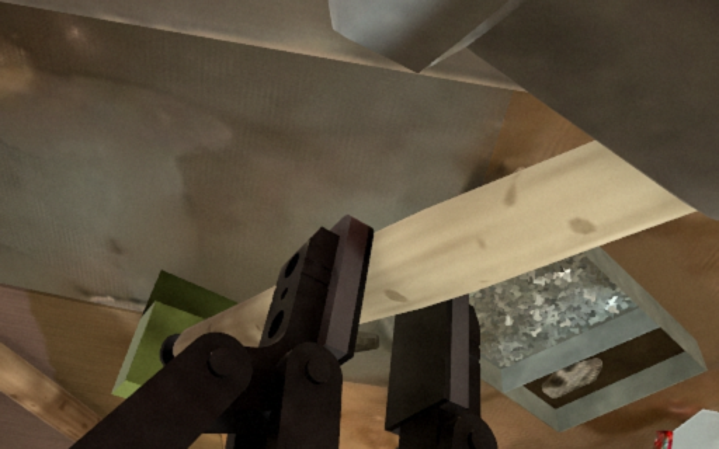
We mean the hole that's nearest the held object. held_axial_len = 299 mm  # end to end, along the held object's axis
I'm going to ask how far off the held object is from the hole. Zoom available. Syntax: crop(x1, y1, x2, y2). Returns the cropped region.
crop(90, 270, 240, 420)
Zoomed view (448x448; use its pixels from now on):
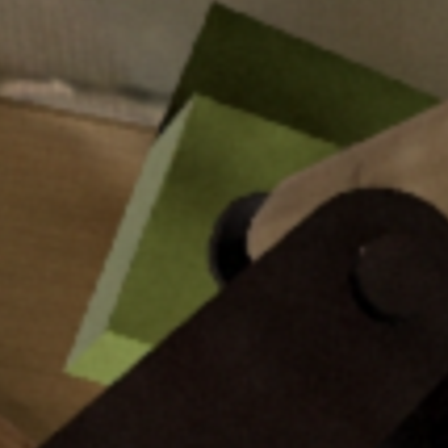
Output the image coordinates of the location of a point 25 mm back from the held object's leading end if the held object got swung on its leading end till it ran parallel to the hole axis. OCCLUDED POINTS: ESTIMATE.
(339, 207)
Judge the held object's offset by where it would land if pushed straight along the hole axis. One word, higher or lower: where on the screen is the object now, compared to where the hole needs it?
lower
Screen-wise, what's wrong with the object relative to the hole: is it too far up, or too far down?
It's too far down on the screen.
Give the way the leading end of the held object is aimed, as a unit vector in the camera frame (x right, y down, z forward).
[-0.47, 0.26, 0.84]
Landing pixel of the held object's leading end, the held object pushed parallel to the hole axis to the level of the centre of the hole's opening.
(271, 261)
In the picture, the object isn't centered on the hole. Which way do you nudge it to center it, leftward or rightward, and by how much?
Rightward, 2 mm
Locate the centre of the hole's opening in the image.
(283, 255)
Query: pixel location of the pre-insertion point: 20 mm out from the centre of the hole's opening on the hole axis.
(315, 229)
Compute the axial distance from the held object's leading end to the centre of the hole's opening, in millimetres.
15
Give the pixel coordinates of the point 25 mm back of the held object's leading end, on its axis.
(336, 226)
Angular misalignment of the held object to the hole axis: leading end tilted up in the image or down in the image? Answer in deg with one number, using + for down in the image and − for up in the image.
-7
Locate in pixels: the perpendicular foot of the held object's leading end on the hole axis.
(306, 236)
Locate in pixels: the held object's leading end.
(295, 242)
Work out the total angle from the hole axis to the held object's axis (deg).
7
